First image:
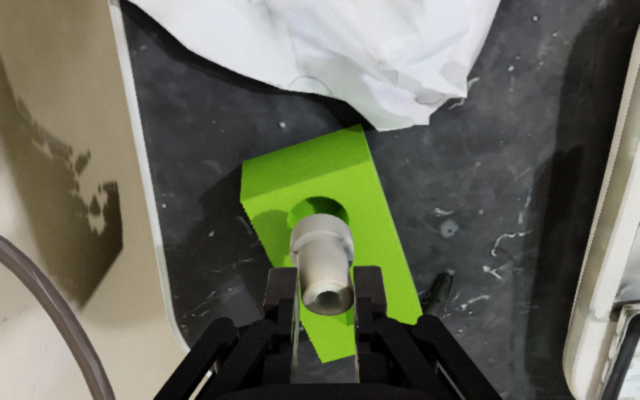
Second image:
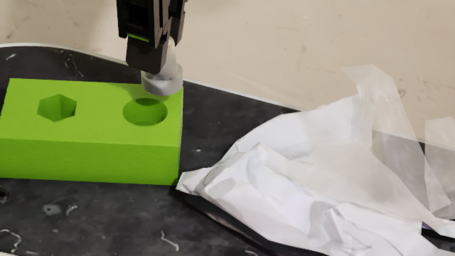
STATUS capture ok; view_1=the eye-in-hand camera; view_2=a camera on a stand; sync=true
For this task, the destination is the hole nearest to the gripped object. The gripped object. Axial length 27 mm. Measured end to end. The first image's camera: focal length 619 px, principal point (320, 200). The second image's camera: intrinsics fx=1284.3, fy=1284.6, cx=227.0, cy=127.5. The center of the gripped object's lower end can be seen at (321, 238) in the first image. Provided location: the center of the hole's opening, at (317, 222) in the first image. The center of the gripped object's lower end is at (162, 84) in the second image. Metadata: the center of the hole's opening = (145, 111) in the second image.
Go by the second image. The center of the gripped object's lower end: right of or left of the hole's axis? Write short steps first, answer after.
Leading end at (162, 84), hole at (145, 111)
Gap along the axis ≈ 20.8 mm
Pushed straight in, it lands at (162, 116)
Its miss has a component of 16.9 px right
Scale that way ≈ 1.96 px/mm
Offset = 16.9 / 1.96 = 8.6 mm
Answer: Right
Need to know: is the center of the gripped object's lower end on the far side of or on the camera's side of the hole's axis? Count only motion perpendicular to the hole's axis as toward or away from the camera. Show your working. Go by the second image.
The second image: leading end at (162, 84), hole at (145, 111)
The first image: leading end at (321, 238), hole at (317, 222)
Let g be the gap along the axis, d the offset away from the second image's camera, and s the offset to the right in the second image
s ≈ 8.6 mm
In the second image it looks 13.5 mm out along the axis: 0.76 g + 0.65 d - 0.01 s = 13.5
In the first image it looks 0.7 mm across the axis (right is positive): -0.95 d - 0.31 s = 0.7
Solving: g = 20.9 mm, d = -3.5 mm
Answer: Camera's side
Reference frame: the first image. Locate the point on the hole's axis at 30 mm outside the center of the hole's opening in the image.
(323, 278)
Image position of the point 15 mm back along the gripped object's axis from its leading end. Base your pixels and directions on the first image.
(321, 269)
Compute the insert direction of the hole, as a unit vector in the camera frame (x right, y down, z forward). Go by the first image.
[-0.06, -0.57, 0.82]
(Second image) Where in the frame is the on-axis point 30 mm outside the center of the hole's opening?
(144, 65)
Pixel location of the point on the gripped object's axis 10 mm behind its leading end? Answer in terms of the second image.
(162, 67)
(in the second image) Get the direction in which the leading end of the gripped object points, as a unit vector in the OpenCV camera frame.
[-0.05, 0.80, 0.60]
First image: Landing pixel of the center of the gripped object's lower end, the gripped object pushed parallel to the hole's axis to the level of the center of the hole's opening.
(317, 201)
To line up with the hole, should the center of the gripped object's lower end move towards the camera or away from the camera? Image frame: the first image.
Away
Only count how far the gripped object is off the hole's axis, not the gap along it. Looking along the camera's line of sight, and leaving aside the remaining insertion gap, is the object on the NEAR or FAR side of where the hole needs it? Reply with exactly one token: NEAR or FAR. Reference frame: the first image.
NEAR
